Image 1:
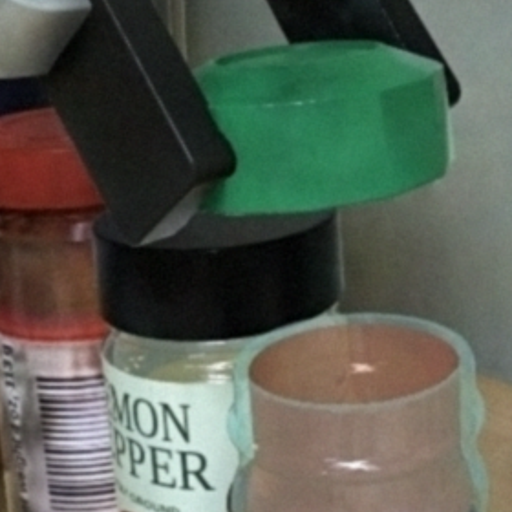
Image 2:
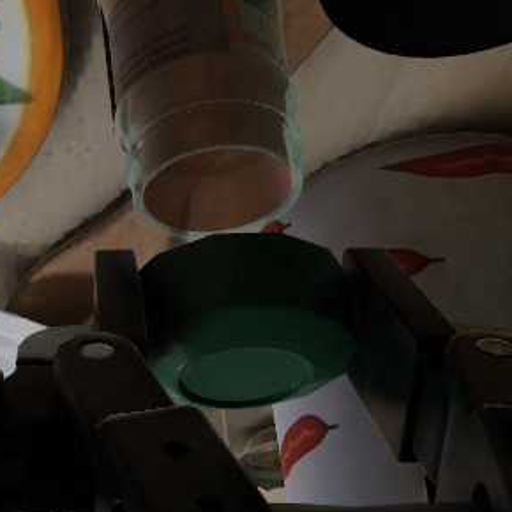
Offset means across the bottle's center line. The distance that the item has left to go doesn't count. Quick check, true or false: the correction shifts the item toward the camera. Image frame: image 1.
True
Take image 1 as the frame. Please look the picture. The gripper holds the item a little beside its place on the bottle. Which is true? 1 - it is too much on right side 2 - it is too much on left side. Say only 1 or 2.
2
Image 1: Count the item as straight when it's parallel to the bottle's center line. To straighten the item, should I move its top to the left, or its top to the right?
Top to the right
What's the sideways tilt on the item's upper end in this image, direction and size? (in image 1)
Left, 3°
